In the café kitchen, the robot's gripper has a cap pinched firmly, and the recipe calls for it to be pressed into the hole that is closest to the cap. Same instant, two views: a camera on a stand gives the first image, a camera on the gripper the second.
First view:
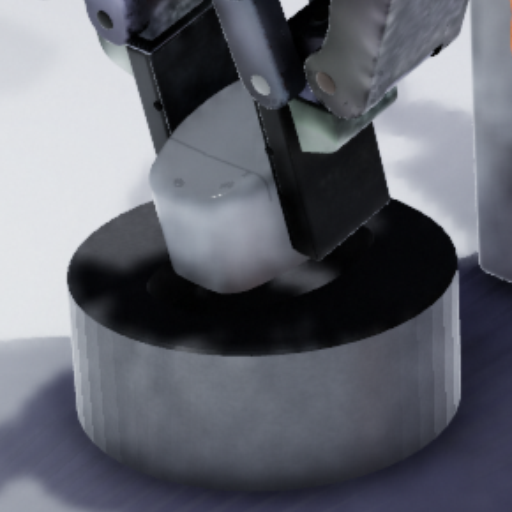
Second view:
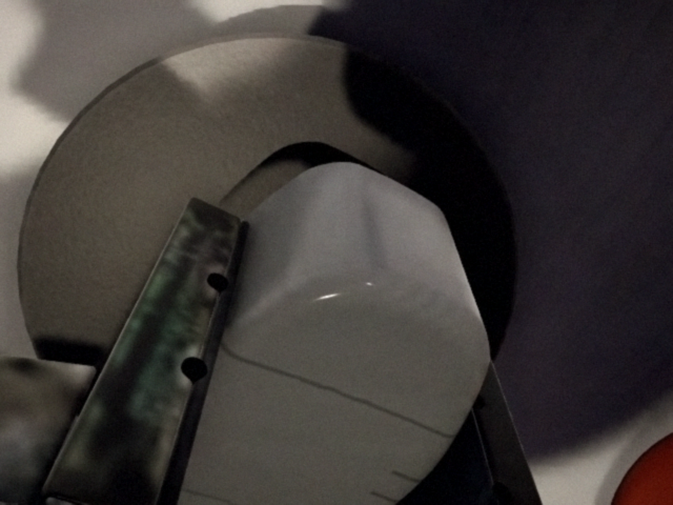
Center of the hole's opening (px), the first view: (261, 261)
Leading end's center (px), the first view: (276, 215)
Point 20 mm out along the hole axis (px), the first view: (256, 168)
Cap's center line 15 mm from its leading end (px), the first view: (261, 156)
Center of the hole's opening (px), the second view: (281, 299)
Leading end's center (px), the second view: (304, 313)
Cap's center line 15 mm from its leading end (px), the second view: (300, 399)
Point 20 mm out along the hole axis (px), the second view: (283, 366)
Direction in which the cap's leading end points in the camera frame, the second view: [-0.02, -0.55, 0.83]
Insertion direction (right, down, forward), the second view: [-0.11, -0.32, 0.94]
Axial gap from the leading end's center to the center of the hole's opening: 9.3 mm
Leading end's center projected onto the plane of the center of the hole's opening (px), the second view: (301, 288)
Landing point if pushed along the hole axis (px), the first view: (279, 258)
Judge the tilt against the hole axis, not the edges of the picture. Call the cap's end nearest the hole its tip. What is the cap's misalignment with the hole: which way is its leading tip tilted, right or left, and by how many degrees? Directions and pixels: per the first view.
Right, 9.2 degrees
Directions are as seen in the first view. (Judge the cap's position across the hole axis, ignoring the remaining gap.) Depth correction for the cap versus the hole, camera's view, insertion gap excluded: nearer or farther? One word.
nearer
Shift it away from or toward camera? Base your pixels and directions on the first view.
Toward
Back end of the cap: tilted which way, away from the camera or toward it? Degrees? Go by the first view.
Toward the camera, 13.1°
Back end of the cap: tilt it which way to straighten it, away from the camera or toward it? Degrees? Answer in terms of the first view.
Away from the camera, 13.1°
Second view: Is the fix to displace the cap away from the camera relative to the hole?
Yes
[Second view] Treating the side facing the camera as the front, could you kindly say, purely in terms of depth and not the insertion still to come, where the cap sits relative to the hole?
In front of it
